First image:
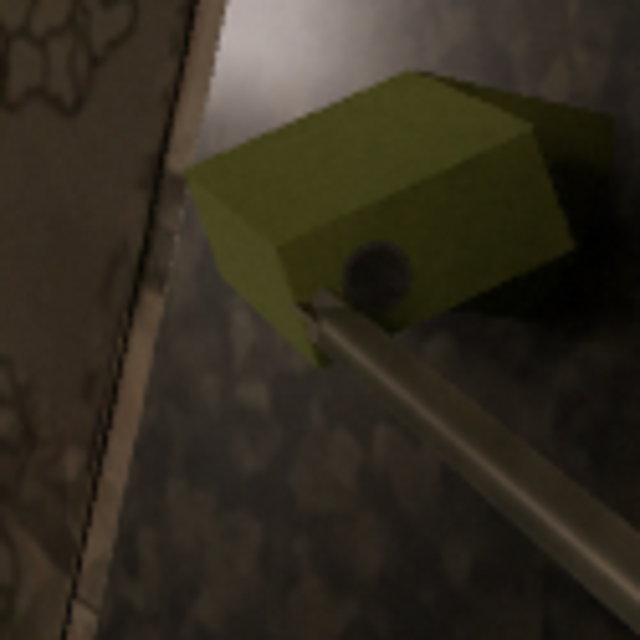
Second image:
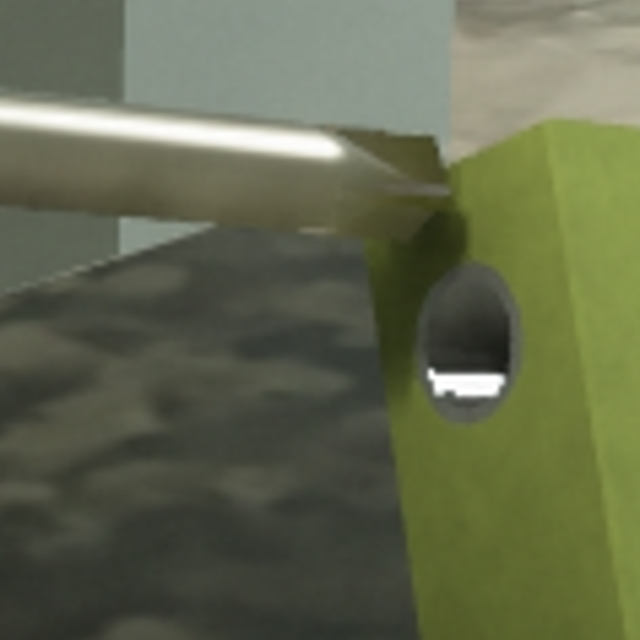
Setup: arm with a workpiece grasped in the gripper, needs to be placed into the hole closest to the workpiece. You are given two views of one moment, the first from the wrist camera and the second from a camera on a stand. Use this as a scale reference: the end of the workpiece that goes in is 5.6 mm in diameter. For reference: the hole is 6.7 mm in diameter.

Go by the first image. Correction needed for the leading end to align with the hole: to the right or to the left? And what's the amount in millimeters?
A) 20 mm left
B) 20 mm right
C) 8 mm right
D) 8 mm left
C

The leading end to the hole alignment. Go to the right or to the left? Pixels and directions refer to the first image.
Right

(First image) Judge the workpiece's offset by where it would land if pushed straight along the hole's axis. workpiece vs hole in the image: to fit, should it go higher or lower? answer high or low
high

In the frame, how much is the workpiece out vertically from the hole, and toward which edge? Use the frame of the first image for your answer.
3 mm, toward the bottom edge

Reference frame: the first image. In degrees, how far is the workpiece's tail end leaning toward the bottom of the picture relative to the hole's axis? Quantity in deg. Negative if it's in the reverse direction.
-1
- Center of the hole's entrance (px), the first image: [377, 277]
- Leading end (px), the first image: [312, 308]
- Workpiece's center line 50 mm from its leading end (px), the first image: [510, 473]
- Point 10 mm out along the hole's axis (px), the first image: [411, 303]
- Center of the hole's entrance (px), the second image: [468, 343]
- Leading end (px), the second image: [437, 189]
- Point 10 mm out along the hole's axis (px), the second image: [321, 332]
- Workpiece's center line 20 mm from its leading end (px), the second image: [139, 161]
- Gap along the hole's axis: 1 mm
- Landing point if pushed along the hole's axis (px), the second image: [449, 190]
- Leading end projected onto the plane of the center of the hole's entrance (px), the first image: [310, 305]

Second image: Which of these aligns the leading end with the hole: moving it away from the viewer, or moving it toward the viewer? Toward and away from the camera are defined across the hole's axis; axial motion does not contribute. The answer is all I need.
Toward
